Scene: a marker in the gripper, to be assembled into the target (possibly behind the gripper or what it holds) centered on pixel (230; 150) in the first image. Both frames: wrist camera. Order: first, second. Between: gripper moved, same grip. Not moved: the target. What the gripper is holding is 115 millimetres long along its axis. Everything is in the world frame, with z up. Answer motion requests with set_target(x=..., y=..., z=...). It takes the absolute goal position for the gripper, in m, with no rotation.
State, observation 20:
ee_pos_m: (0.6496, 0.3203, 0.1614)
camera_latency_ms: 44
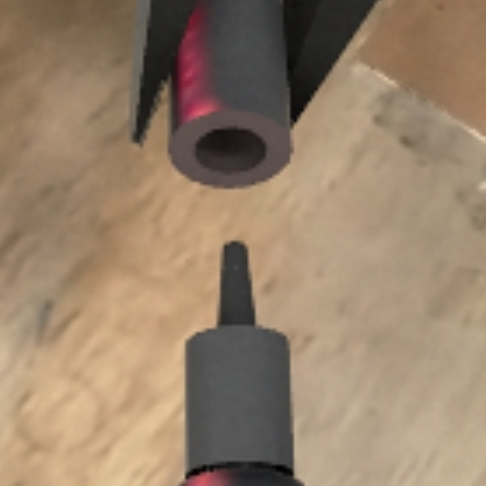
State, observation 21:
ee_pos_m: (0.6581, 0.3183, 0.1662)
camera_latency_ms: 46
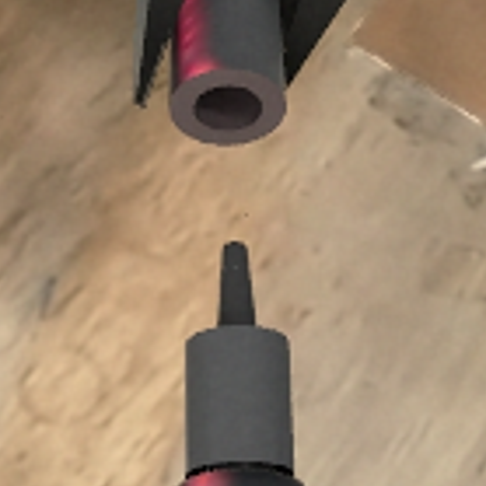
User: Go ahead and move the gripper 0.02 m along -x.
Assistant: set_target(x=0.6381, y=0.3183, z=0.1662)
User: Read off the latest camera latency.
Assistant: 46 ms
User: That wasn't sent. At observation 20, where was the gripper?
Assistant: (0.6496, 0.3203, 0.1614)
